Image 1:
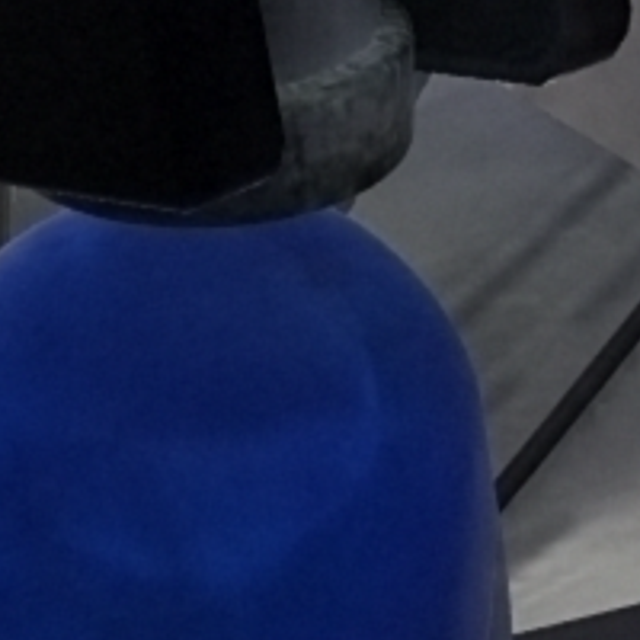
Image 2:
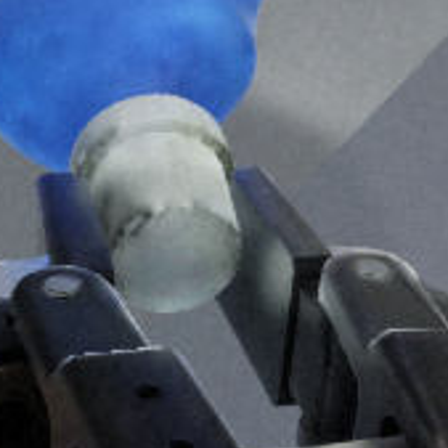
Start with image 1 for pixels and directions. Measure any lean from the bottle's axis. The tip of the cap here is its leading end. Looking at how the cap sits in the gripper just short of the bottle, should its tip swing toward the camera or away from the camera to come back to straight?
Its tip should swing 18° away from the camera.

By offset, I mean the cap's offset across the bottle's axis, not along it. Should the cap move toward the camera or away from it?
toward

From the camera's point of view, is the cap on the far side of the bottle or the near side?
The far side

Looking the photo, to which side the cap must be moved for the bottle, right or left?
Left

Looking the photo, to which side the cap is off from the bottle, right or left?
Right

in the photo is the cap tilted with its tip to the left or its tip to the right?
right

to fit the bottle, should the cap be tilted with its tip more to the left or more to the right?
left
